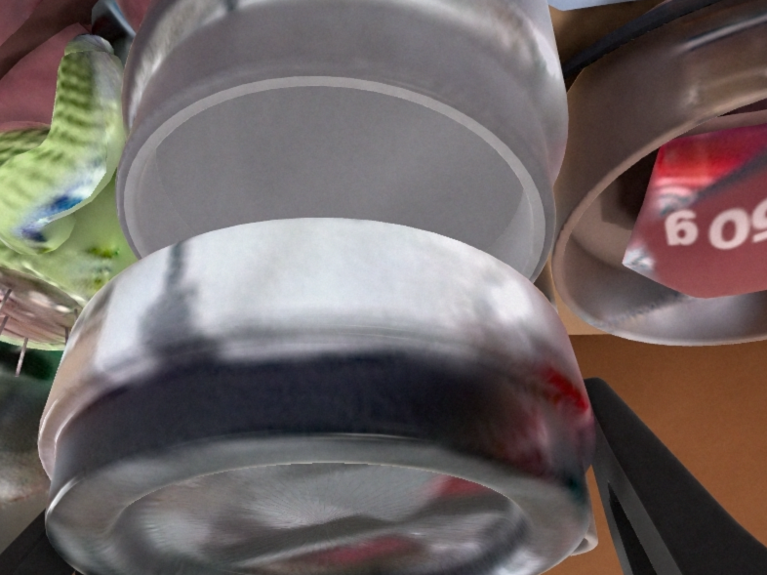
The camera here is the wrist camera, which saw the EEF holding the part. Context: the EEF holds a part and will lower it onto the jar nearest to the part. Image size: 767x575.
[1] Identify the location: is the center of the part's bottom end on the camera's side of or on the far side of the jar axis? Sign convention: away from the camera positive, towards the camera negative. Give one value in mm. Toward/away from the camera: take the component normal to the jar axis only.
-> 8.0

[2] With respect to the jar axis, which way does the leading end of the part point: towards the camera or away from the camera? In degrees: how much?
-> away, 7°

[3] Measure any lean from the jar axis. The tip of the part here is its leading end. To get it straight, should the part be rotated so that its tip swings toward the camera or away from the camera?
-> Toward the camera

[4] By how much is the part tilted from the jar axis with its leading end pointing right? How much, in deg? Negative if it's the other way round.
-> -5

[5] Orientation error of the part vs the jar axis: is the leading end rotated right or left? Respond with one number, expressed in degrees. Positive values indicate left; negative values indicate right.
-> 5
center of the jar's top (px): (333,253)
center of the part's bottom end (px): (322,395)
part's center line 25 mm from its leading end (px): (322,537)
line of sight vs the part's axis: 58°
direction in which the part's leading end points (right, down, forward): [-0.03, -0.77, 0.64]
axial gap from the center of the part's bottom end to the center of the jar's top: 25.8 mm
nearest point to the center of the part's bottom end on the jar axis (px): (321,374)
